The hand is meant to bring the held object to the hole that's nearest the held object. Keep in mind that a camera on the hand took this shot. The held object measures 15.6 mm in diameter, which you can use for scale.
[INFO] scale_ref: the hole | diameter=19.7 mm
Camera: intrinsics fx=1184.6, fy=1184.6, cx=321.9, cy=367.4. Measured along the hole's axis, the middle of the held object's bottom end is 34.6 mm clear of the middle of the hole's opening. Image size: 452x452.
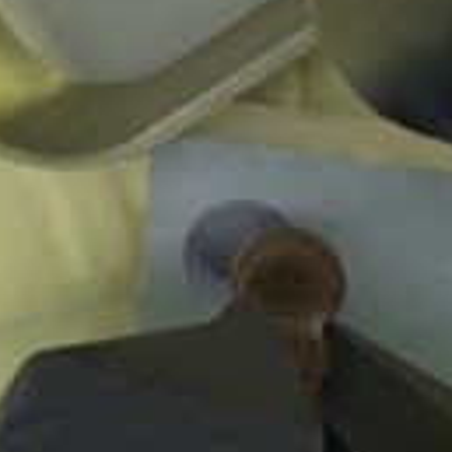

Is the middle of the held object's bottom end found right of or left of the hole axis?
Right

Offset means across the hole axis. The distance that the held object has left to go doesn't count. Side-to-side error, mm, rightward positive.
6.8 mm

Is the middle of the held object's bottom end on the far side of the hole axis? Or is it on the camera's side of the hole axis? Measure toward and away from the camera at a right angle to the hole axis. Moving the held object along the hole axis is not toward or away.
Camera's side

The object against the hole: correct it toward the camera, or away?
away

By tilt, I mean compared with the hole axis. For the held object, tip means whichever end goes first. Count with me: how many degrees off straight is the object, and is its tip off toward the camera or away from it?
8 degrees, toward the camera.
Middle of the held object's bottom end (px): (288, 276)
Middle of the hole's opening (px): (243, 257)
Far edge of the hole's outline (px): (242, 313)
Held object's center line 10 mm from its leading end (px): (288, 313)
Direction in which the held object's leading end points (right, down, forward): [-0.02, -0.53, 0.84]
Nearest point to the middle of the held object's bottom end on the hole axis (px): (237, 339)
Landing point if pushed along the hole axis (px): (286, 203)
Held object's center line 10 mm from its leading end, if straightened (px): (289, 303)
